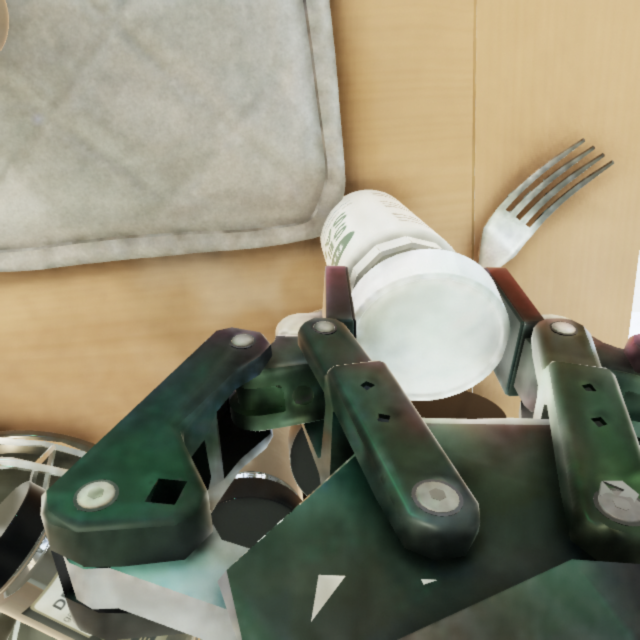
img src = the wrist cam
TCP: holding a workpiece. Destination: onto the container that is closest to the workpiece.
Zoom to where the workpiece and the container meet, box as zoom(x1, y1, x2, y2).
zoom(270, 160, 530, 420)
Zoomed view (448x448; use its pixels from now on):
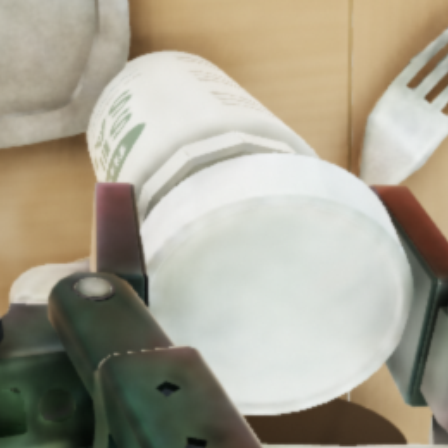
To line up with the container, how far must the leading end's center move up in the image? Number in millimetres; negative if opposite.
-0.8
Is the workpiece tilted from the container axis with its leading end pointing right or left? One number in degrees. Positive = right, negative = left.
5
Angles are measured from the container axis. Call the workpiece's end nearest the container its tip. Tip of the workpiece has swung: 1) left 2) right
2
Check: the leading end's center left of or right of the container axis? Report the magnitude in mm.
0.2 mm right
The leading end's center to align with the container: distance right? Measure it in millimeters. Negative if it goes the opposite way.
-0.2
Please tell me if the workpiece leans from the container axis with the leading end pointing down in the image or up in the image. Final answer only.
up
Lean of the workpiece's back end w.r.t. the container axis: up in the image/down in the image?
down
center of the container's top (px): (241, 245)
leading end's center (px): (261, 268)
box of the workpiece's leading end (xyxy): [129, 152, 395, 367]
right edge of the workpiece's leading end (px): (393, 270)
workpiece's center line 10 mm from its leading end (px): (270, 306)
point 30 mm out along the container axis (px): (289, 315)
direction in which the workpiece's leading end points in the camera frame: [0.01, -0.58, 0.81]
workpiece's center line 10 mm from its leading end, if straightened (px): (278, 291)
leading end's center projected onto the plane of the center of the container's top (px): (242, 241)
